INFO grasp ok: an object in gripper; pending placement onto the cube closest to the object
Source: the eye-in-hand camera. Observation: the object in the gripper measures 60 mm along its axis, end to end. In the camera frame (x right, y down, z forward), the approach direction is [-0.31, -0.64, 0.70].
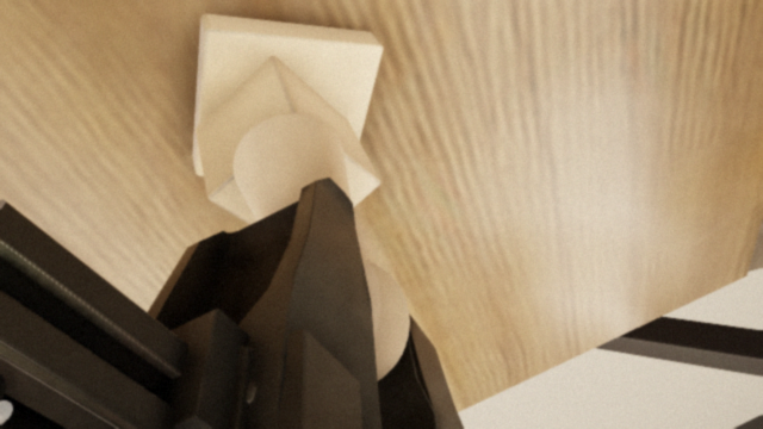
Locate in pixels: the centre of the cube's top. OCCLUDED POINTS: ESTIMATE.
(298, 192)
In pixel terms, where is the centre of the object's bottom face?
(289, 163)
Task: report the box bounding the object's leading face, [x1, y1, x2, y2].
[233, 112, 343, 209]
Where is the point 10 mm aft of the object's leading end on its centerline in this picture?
(297, 186)
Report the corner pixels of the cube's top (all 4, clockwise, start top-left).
(205, 200), (298, 114), (383, 184), (299, 255)
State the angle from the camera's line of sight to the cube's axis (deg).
40 degrees
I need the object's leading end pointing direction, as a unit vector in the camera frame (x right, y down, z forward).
[-0.28, -0.55, 0.78]
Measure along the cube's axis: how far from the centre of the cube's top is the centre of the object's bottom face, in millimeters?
3.5 mm
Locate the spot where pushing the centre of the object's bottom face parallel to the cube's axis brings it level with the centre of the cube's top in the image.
(286, 154)
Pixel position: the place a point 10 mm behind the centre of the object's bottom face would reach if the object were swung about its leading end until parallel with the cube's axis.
(299, 191)
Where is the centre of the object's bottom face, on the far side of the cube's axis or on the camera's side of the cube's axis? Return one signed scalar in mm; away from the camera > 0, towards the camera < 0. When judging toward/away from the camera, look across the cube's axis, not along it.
-11.7
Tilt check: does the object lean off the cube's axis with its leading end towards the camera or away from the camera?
away
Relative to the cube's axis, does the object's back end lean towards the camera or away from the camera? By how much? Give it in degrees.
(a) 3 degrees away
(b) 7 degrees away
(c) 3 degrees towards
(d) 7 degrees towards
d
